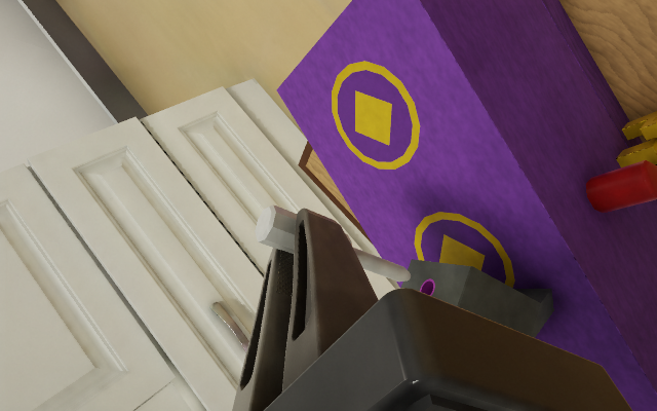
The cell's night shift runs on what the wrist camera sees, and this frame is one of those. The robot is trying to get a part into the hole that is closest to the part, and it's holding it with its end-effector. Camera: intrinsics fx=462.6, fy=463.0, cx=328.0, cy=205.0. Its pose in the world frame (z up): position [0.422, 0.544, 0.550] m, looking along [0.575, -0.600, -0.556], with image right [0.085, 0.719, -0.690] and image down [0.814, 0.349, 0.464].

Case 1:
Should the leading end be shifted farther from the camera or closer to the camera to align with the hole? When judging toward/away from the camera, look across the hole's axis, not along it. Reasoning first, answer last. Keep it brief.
Leading end at [408, 276], hole at [427, 289]
Gap along the axis ≈ 18.3 mm
Pushed straight in, it lands at [443, 294]
Its miss has a component of 17.3 px closer to the camera
Scale that way ≈ 1.52 px/mm
Offset = 17.3 / 1.52 = 11.4 mm
So: Farther
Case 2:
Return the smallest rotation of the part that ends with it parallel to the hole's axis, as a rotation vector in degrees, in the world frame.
[6, -4, 3]
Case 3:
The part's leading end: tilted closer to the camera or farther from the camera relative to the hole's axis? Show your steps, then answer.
If it were straight, the part would be seen about 57° from end-on
It's seen about 50° from end-on
Its rear end leans 57 - 50 = 7° closer to the camera, so its leading end points farther from the camera
So: Farther
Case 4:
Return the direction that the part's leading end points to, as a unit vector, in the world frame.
[0.62, 0.43, -0.66]
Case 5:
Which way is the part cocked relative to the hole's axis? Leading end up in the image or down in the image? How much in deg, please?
Up, 5°
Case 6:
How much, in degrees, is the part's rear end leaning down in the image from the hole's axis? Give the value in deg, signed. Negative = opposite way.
5
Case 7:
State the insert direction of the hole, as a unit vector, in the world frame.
[0.63, 0.54, -0.56]
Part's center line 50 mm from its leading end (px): [297, 235]
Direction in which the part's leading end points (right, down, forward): [0.82, 0.35, 0.46]
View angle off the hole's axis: 54°
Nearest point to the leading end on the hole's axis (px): [393, 272]
